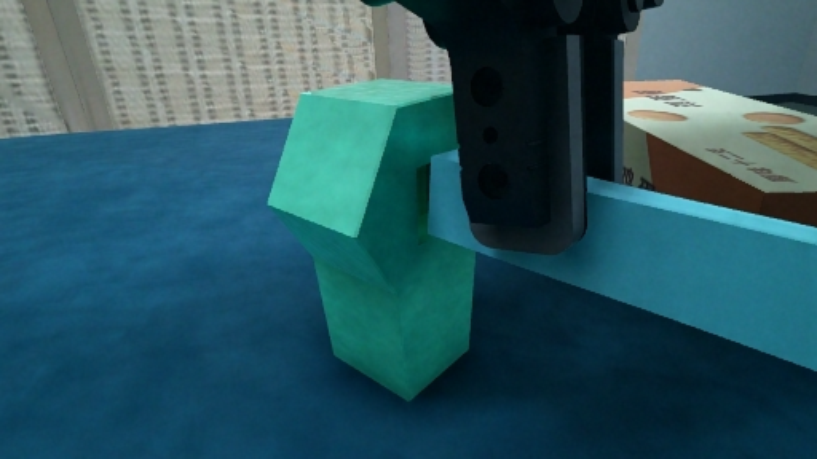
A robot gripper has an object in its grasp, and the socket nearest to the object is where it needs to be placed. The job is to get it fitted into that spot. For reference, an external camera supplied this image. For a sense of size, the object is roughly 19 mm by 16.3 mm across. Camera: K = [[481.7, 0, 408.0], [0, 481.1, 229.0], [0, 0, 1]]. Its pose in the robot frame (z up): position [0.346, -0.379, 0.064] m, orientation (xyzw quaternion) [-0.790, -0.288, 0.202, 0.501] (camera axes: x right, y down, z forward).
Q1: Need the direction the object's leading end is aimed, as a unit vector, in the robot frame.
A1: [-1.00, 0.02, 0.02]
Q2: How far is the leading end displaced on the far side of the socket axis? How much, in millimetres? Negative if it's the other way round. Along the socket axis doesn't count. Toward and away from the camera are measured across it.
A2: -2.5
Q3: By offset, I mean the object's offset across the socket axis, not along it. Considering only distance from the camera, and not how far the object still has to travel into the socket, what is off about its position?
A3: It is too close to the camera
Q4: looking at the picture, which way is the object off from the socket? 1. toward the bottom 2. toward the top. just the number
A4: 2
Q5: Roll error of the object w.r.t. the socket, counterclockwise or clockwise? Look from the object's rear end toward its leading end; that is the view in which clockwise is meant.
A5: Clockwise
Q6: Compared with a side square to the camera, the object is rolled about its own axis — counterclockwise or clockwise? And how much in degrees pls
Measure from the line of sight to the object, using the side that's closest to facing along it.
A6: 22 degrees counterclockwise
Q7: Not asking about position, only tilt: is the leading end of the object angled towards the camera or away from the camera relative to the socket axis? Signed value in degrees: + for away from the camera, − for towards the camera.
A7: 0
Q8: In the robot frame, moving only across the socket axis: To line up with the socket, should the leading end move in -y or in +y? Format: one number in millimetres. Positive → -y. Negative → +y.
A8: -1.1
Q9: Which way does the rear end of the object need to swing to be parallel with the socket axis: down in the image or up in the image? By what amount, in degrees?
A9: 2 degrees up
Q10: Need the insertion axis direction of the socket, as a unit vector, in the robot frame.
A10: [-1.00, 0.00, 0.00]
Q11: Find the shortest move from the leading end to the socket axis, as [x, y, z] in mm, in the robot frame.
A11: [0.0, 1.1, -3.7]
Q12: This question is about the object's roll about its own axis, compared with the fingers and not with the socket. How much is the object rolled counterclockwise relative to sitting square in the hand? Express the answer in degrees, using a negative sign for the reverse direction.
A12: +2
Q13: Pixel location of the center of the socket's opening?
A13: (439, 197)
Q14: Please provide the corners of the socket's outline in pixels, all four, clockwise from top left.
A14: (416, 168), (460, 150), (459, 222), (418, 245)
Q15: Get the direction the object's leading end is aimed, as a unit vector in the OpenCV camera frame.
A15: [-0.74, -0.28, 0.61]
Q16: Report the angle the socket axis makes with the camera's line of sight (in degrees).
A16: 55
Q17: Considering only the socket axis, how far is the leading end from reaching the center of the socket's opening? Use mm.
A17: 4.2 mm
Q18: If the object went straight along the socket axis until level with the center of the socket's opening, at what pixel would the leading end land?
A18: (437, 185)
